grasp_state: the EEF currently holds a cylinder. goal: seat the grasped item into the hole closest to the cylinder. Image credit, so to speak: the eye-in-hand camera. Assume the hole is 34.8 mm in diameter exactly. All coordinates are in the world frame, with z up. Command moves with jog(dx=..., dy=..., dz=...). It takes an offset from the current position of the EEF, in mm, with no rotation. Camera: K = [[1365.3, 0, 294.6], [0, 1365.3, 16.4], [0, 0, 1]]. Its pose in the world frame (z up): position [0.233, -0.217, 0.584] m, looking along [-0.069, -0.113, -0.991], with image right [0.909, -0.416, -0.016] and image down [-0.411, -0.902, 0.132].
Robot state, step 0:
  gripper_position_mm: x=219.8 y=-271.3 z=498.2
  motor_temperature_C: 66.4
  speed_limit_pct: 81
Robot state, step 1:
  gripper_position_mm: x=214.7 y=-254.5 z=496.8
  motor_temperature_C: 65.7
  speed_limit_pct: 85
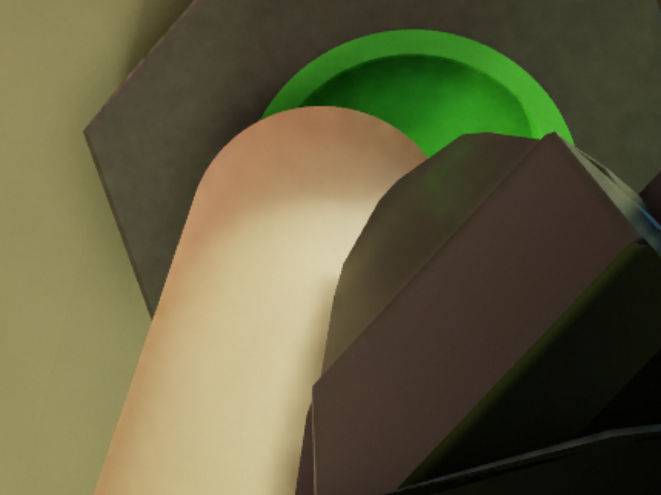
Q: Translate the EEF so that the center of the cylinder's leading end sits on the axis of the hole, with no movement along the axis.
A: jog(dx=10.0, dy=-3.8, dz=0.0)
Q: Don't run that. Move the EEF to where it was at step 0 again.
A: jog(dx=5.1, dy=-16.8, dz=1.4)
